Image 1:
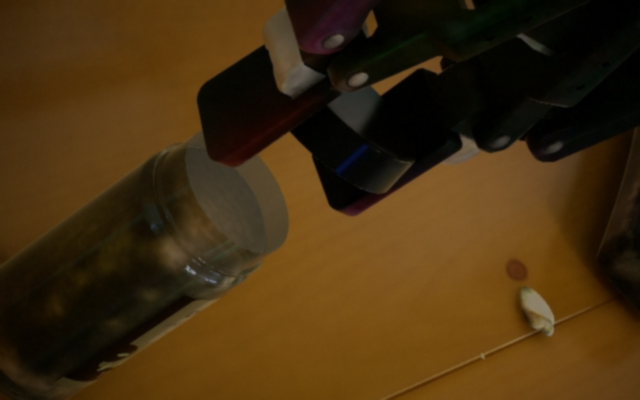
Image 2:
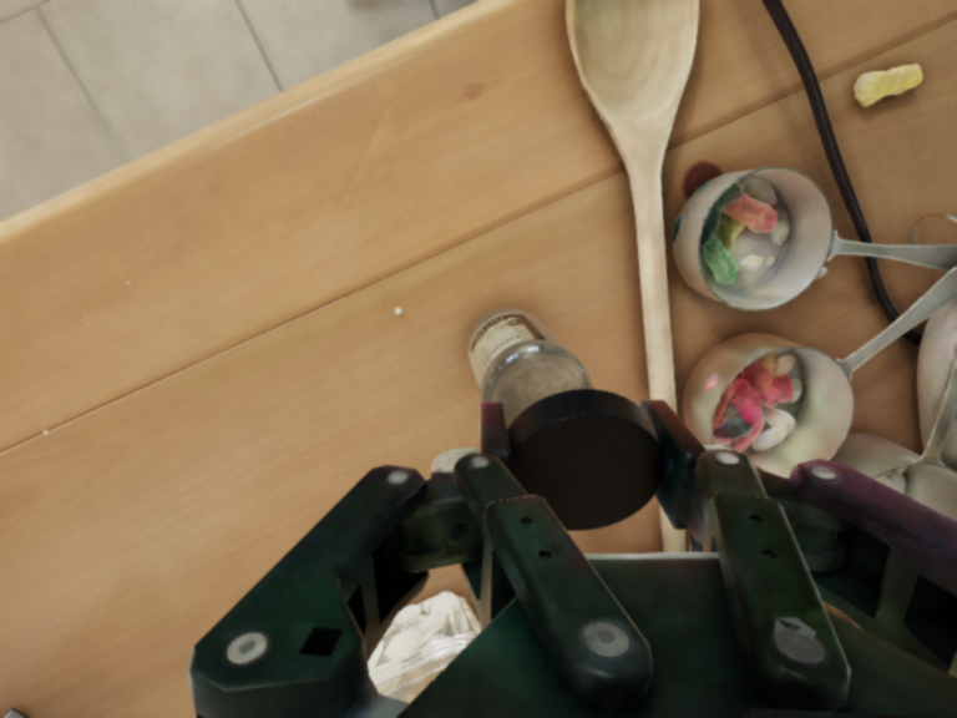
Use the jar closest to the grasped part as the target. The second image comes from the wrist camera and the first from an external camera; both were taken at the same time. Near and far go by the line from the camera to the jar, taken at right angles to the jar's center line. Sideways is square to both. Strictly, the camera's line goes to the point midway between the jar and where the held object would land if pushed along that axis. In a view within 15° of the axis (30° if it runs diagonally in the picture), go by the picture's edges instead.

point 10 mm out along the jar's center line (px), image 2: x=553, y=423
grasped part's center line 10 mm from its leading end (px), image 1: x=349, y=100
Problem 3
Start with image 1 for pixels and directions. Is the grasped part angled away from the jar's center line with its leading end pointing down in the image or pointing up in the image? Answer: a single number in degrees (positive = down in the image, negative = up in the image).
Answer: +11.0
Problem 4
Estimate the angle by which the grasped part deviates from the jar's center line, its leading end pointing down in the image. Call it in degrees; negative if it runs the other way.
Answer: +11.0
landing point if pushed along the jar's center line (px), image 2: x=552, y=410
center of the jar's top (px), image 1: x=237, y=190
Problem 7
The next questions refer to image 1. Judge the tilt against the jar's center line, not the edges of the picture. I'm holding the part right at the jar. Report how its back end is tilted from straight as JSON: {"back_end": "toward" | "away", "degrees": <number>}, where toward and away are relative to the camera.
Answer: {"back_end": "away", "degrees": 14.5}
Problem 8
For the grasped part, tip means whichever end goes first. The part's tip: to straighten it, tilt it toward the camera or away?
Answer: Away, by 14.5°.
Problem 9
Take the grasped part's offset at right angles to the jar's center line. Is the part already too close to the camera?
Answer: Yes
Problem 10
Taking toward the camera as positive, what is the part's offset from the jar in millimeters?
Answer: 1.9 mm
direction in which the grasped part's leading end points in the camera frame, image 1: [-0.66, 0.69, 0.30]
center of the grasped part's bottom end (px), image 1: x=322, y=129
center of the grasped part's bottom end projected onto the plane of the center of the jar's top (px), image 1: x=233, y=191
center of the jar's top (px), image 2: x=546, y=412
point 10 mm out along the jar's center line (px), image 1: x=265, y=171
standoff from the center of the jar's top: 3.15 cm
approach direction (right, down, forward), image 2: [-0.10, -0.27, 0.96]
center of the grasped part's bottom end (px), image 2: x=577, y=450
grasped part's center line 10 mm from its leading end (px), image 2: x=583, y=475
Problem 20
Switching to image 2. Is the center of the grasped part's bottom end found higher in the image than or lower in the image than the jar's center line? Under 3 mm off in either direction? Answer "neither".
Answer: neither
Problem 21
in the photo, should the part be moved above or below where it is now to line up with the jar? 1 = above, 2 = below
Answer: 2
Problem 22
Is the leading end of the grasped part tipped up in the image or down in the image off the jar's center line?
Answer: up
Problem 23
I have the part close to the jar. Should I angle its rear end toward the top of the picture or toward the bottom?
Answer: Top
